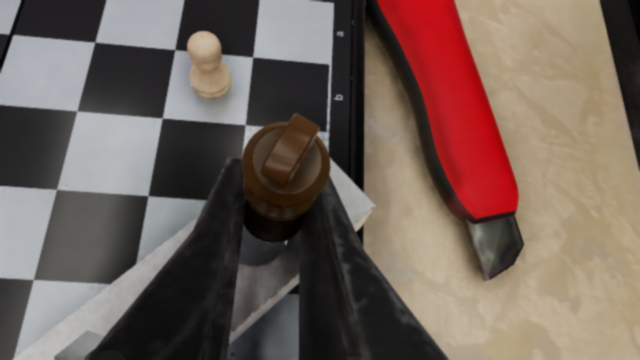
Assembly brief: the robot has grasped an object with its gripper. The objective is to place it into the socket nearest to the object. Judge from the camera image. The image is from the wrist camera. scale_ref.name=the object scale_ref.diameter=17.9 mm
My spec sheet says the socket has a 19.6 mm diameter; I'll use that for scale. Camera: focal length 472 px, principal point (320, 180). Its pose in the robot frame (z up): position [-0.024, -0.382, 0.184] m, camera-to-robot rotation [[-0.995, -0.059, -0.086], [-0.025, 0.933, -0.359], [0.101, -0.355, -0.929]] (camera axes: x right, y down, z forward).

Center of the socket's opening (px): (254, 233)
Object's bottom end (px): (273, 212)
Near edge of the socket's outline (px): (255, 266)
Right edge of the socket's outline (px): (288, 231)
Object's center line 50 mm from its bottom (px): (289, 152)
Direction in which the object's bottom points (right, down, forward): [-0.15, 0.28, 0.95]
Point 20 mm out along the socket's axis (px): (252, 213)
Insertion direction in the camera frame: [-0.10, 0.36, 0.93]

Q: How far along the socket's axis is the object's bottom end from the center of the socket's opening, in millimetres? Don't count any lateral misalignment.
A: Unclear from nearly end-on: about 6 to 22 mm. A side view would help.
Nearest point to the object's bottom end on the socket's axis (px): (253, 223)
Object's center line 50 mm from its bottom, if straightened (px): (275, 132)
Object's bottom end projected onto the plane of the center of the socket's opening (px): (272, 222)

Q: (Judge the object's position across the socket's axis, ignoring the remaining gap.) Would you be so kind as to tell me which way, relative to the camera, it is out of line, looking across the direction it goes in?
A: Away from the camera

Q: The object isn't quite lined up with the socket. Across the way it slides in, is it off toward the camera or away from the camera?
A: away

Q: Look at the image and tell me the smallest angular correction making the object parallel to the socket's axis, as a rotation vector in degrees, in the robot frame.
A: [4, 3, 0]

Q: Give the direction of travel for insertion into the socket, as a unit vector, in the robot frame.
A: [0.00, 0.00, -1.00]

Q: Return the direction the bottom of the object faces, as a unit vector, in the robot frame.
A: [0.06, -0.07, -1.00]

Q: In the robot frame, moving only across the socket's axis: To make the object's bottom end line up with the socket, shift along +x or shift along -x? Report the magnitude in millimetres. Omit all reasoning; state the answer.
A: +x, 5 mm

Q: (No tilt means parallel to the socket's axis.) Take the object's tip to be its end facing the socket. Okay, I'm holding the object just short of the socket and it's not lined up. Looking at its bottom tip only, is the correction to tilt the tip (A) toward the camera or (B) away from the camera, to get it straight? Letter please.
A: A

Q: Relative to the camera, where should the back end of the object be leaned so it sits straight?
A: Away from the camera

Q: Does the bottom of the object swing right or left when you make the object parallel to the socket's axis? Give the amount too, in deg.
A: Right, 3°

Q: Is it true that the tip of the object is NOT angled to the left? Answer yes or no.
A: no
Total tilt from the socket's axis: 5°
